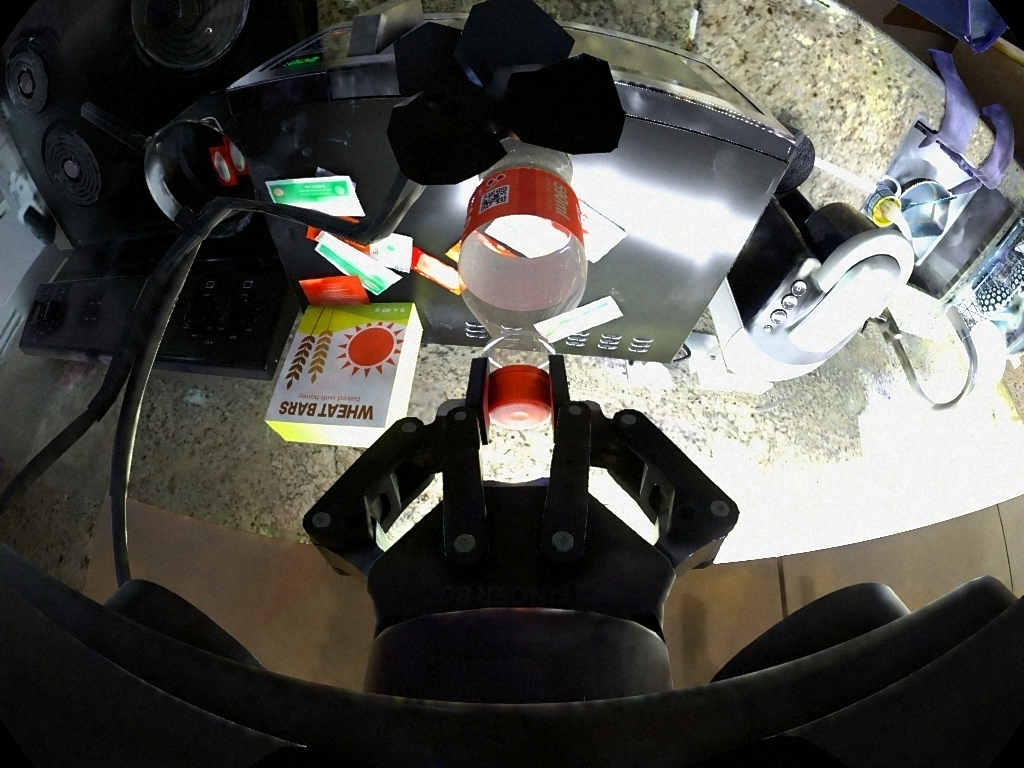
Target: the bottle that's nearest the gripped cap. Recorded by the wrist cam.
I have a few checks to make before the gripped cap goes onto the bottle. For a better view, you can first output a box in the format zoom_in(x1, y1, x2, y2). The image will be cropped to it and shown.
zoom_in(430, 350, 560, 480)
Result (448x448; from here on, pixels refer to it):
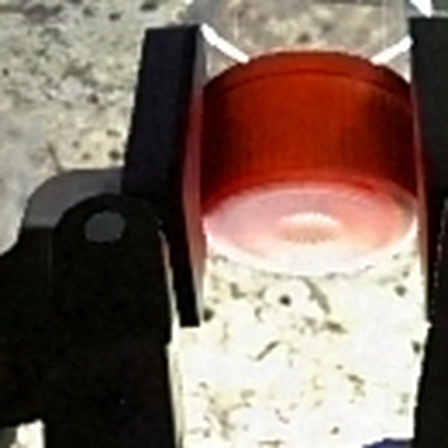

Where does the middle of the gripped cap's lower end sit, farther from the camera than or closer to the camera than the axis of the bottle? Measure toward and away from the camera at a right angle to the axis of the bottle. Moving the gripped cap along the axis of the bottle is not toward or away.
Farther

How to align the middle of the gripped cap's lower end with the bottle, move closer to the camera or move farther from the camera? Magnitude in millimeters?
Closer, 3.0 mm

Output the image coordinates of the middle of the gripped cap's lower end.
(308, 112)

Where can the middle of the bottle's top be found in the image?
(308, 20)

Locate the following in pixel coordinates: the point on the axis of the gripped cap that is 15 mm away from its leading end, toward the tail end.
(308, 215)

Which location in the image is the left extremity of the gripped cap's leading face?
(195, 111)

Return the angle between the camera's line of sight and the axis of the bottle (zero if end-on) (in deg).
54°

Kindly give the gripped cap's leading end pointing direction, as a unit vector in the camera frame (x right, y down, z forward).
[0.01, -0.85, 0.52]

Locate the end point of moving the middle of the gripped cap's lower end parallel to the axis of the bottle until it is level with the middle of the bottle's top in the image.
(310, 33)

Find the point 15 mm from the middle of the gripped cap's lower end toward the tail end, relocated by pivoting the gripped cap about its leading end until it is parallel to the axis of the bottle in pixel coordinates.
(305, 214)

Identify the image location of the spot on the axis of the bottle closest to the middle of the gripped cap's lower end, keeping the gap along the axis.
(306, 100)
